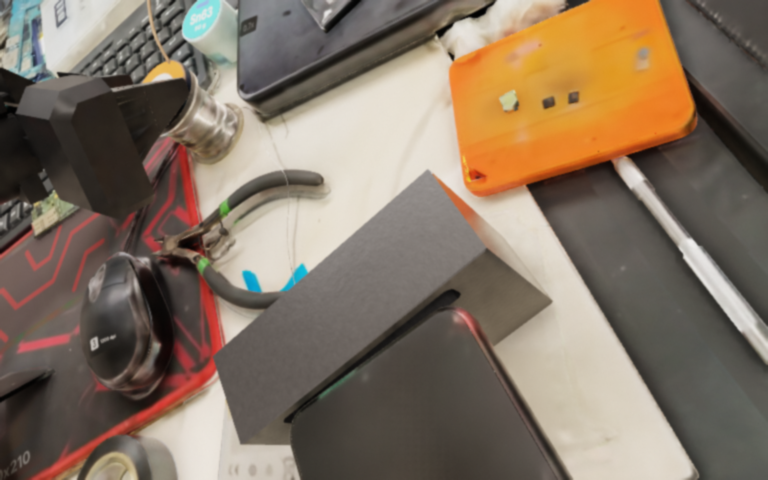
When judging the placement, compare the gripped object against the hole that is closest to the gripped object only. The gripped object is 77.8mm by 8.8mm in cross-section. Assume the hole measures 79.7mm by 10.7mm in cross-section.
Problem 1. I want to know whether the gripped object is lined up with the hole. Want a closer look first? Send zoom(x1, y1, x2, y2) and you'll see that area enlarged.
zoom(170, 140, 480, 450)
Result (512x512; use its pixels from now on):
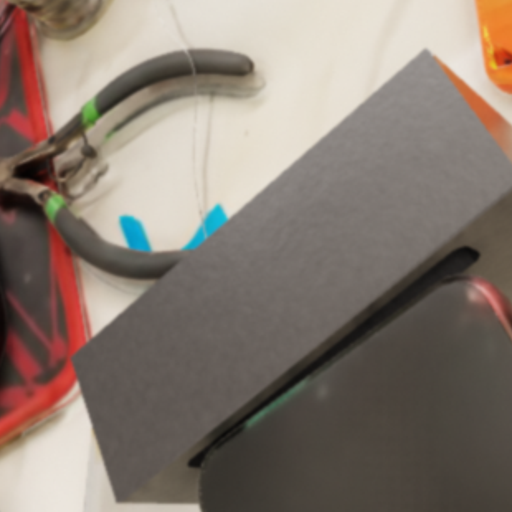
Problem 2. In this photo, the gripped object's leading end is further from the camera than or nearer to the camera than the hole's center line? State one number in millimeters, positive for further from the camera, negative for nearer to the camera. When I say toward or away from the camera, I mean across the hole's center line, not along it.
-3.4
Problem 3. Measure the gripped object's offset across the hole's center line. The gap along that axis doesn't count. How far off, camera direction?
3.4 mm too close to the camera.
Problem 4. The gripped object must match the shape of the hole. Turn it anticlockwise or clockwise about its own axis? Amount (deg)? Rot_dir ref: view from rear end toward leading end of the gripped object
anticlockwise, 2.2 degrees
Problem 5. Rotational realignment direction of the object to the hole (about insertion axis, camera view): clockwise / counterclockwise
counterclockwise
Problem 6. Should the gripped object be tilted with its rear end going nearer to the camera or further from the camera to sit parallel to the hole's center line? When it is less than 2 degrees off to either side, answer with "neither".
further
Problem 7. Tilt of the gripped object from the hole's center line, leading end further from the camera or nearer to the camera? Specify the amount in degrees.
further, 4.7 degrees
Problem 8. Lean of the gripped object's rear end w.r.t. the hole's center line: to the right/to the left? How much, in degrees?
left, 3.3 degrees
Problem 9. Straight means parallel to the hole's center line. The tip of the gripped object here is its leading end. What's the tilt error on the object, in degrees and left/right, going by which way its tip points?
3.3° right
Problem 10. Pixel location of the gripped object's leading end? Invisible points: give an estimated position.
(331, 366)
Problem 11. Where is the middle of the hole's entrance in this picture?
(328, 363)
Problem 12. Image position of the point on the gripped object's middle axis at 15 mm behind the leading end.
(358, 429)
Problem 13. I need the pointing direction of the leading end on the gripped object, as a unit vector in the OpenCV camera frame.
[-0.37, -0.69, 0.62]
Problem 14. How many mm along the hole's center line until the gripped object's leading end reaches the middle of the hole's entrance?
2.3 mm
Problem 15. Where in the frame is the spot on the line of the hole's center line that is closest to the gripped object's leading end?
(333, 372)
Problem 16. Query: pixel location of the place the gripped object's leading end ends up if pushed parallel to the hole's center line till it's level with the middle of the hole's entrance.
(327, 357)
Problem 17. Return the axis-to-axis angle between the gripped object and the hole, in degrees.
5.7 degrees
